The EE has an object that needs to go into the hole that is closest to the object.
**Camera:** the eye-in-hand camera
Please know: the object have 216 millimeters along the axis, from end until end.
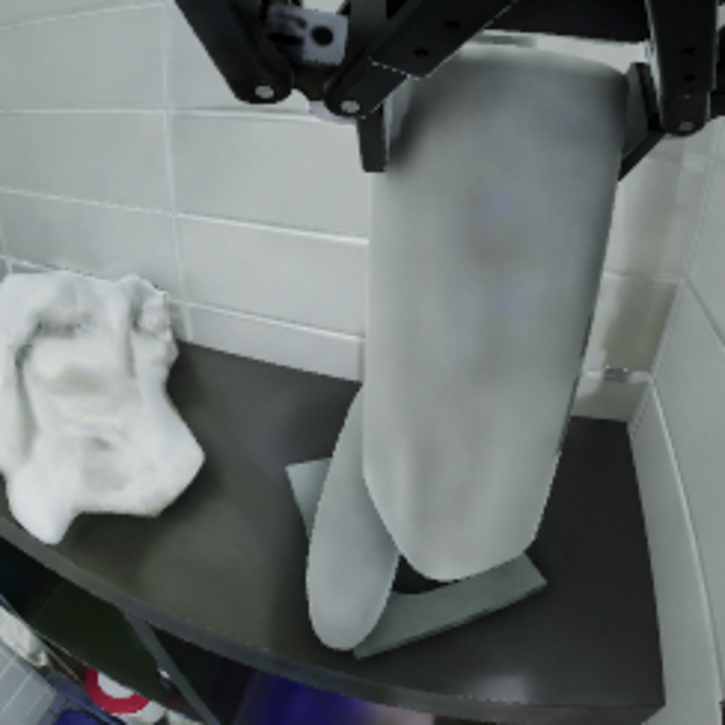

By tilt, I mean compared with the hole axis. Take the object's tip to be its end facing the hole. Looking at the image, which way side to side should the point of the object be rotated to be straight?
Left
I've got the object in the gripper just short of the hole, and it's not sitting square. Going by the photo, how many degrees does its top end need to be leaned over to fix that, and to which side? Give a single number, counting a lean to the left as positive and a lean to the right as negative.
-1.6°
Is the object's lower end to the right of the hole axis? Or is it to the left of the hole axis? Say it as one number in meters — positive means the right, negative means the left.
0.0133
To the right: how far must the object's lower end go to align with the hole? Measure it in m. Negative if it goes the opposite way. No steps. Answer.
-0.0133
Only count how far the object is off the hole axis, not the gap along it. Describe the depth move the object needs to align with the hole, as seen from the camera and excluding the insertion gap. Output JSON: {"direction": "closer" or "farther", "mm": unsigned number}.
{"direction": "farther", "mm": 17.9}
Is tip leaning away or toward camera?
toward
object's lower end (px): [444, 509]
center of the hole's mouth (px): [414, 522]
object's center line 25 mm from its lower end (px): [450, 469]
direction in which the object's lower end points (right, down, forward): [-0.04, 0.95, 0.31]
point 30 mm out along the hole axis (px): [418, 485]
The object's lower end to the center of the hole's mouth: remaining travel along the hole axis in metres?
Hard to tell from this far: probably 0.0290 to 0.0580 m. A closer look would settle it.
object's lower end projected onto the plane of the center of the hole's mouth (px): [435, 553]
